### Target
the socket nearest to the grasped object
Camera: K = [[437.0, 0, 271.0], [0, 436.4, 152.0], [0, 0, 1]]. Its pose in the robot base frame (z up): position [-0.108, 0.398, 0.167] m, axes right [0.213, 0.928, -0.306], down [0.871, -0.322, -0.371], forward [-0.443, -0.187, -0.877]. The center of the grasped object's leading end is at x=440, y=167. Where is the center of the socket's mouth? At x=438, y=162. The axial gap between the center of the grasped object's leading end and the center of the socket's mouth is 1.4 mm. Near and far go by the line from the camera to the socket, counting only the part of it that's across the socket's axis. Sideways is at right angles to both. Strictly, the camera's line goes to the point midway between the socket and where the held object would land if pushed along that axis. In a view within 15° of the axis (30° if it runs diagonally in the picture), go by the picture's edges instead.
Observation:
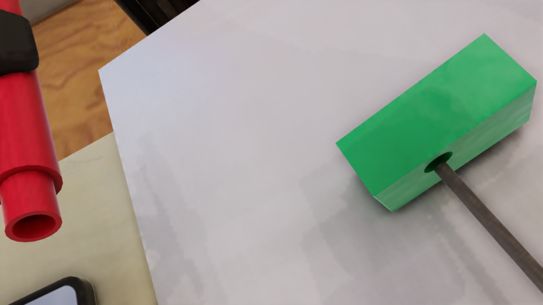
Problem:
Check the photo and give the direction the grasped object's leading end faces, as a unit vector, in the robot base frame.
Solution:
[-0.95, -0.27, -0.13]

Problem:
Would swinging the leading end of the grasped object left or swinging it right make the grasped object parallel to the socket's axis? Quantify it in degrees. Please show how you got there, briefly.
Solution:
Leading end at x=440, y=167
30 mm back along its center line: x=512, y=247
If it were straight, that would be at x=509, y=251
The difference has a component of 4.4 px right
At about 3.86 px/mm, that's 4.4 / 3.86 = 1.1 mm
Its rear end leans asin(1.1 / 30) = 2° that way, so its leading end points left
Answer: 2° right

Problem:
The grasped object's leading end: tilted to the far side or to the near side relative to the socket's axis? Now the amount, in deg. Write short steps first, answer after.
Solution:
If it were straight, the grasped object would be seen about 75° from end-on
It's seen about 68° from end-on
Its rear end leans 75 - 68 = 7° to the near side, so its leading end points to the far side
Answer: 7° to the far side

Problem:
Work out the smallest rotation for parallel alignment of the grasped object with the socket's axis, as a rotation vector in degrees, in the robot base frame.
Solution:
[-2, 7, 0]

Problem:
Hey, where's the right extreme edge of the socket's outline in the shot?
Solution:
x=452, y=152

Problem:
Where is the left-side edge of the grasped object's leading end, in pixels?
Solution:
x=434, y=171

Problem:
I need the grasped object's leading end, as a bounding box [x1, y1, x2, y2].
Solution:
[434, 162, 446, 171]

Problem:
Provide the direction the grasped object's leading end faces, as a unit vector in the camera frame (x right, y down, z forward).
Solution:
[-0.42, -0.70, 0.58]

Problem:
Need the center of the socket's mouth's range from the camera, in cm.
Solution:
14.4 cm

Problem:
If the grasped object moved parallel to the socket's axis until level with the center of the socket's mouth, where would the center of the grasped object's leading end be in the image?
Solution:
x=437, y=163

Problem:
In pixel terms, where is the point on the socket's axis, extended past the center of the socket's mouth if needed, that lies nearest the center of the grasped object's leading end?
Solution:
x=441, y=165
